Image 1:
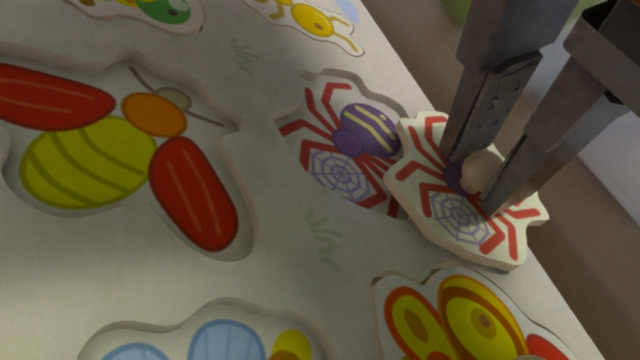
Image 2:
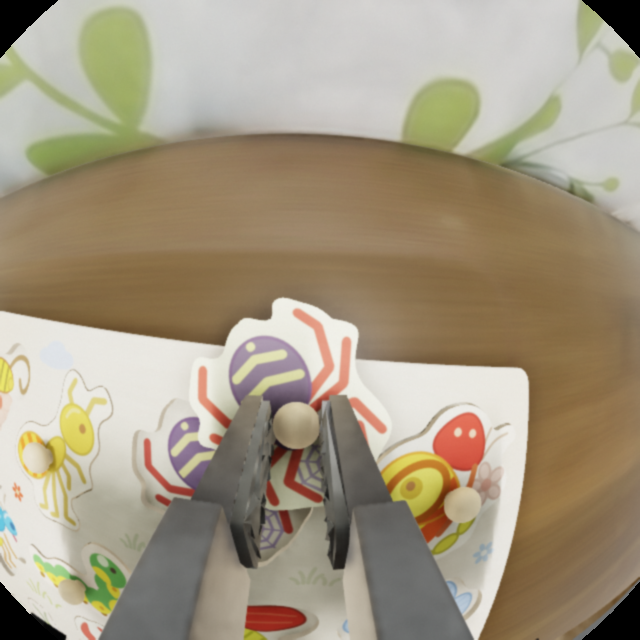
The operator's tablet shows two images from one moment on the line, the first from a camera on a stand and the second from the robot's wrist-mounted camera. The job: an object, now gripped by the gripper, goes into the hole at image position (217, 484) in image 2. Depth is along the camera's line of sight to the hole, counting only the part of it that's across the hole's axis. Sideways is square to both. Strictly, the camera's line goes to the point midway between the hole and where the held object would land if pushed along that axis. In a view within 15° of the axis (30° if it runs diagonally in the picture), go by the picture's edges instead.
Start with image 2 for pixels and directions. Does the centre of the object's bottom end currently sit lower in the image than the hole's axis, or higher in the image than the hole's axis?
Higher
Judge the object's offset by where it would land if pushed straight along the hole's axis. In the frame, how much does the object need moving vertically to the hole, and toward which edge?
26.4 mm, toward the bottom edge
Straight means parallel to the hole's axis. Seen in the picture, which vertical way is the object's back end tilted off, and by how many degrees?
Down, 3°
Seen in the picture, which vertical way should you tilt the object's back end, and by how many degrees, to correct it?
Up, 3°
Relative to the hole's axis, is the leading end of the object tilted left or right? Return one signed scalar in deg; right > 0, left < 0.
1
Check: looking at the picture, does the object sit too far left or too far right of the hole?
Too far right
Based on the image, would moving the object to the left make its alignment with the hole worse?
No
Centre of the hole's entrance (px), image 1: [369, 137]
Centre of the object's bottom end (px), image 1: [465, 186]
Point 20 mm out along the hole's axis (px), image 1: [407, 90]
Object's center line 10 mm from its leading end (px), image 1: [485, 167]
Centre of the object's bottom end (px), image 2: [291, 407]
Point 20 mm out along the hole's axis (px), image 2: [197, 505]
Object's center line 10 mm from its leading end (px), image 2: [289, 411]
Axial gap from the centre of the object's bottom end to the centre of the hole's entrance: 2.3 mm
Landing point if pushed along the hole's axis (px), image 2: [291, 407]
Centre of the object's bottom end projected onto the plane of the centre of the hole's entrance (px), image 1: [460, 190]
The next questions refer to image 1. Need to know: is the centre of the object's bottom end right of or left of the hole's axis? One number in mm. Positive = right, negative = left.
32.6
